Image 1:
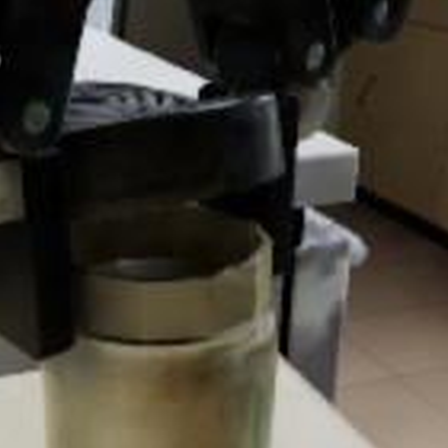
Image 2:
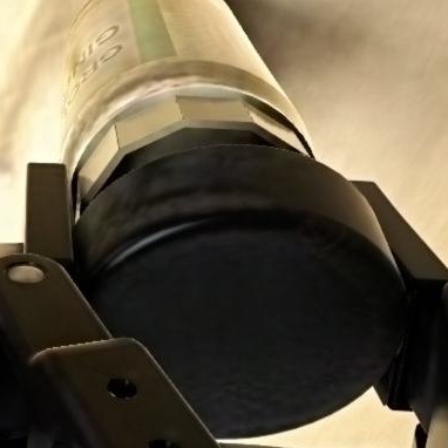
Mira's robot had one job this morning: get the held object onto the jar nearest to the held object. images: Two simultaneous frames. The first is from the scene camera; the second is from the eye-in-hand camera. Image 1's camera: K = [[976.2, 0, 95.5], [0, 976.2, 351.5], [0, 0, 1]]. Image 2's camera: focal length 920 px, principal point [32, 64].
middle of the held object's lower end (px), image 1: [153, 198]
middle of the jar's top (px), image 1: [157, 238]
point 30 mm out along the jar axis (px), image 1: [157, 76]
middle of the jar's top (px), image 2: [204, 239]
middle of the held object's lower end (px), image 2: [219, 263]
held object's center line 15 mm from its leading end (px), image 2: [235, 339]
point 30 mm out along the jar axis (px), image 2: [239, 348]
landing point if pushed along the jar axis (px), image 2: [211, 238]
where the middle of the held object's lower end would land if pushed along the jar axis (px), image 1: [153, 239]
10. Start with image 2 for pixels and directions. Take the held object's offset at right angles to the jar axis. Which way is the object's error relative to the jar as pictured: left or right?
Right
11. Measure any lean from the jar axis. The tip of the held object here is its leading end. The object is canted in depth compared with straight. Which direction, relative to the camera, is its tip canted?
Toward the camera
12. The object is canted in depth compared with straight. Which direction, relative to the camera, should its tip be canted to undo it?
Away from the camera
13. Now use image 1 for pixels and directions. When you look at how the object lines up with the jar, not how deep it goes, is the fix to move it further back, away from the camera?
Yes
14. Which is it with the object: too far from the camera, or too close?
Too close to the camera, 0.8 mm.
